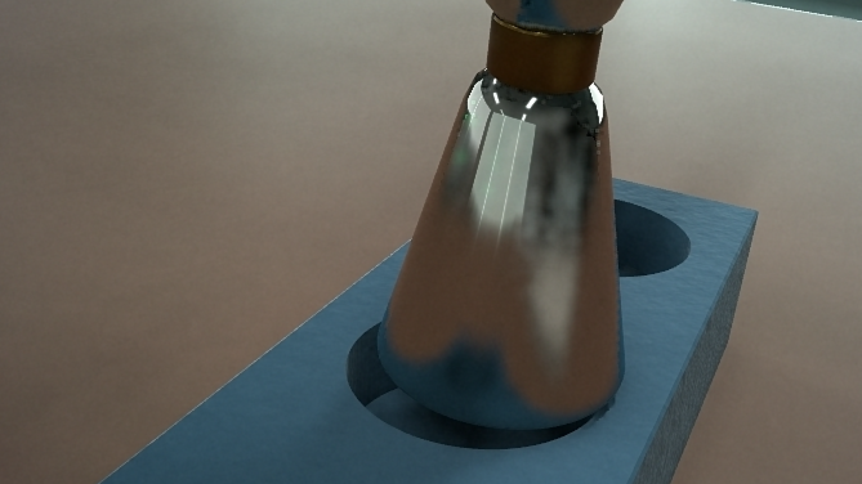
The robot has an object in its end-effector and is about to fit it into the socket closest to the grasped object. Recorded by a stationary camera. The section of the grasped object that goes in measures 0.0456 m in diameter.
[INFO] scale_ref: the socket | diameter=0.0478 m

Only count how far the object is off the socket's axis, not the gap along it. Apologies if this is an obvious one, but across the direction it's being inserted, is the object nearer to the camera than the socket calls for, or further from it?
further
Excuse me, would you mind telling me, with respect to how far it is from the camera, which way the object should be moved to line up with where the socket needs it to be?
Nearer the camera
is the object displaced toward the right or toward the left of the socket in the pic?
toward the right
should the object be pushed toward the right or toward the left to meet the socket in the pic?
toward the left
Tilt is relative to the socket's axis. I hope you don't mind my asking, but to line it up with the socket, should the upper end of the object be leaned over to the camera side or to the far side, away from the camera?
Far side
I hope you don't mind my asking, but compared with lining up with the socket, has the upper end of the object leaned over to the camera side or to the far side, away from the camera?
Camera side
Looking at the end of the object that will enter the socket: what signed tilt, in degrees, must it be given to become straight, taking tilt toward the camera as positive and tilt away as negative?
3.6°
